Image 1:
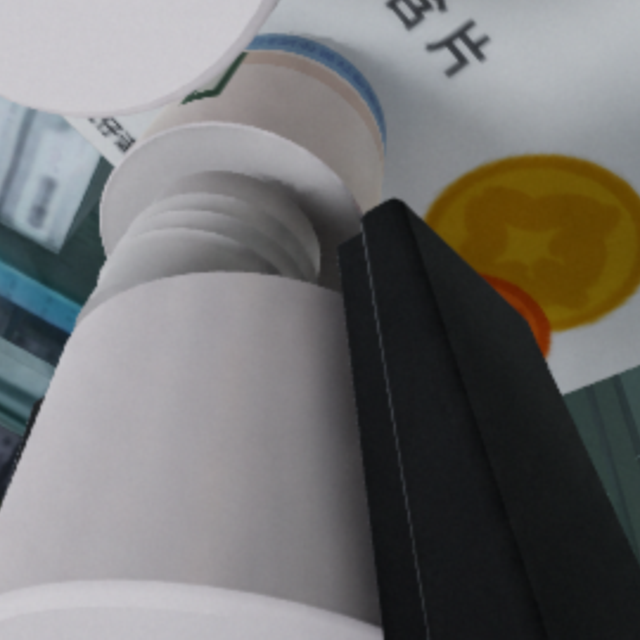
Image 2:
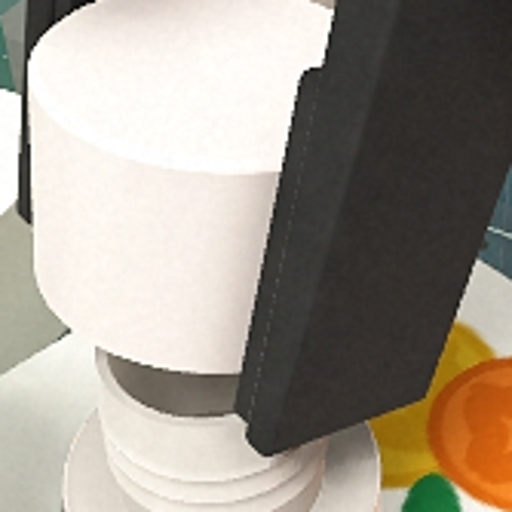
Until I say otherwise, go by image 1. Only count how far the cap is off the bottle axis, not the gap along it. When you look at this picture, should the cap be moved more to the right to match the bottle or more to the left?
left
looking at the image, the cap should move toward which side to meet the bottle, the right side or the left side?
the left side
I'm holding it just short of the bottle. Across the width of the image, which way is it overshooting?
To the right.
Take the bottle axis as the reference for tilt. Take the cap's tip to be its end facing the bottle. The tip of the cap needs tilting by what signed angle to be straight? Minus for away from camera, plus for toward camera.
-4°
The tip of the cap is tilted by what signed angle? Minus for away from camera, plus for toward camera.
+4°
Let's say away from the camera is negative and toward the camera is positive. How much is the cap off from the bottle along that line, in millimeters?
+2.9 mm
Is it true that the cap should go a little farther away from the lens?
Yes
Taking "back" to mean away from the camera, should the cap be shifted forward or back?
back
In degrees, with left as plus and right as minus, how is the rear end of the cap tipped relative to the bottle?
-9°
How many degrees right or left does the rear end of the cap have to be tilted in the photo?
9° left.
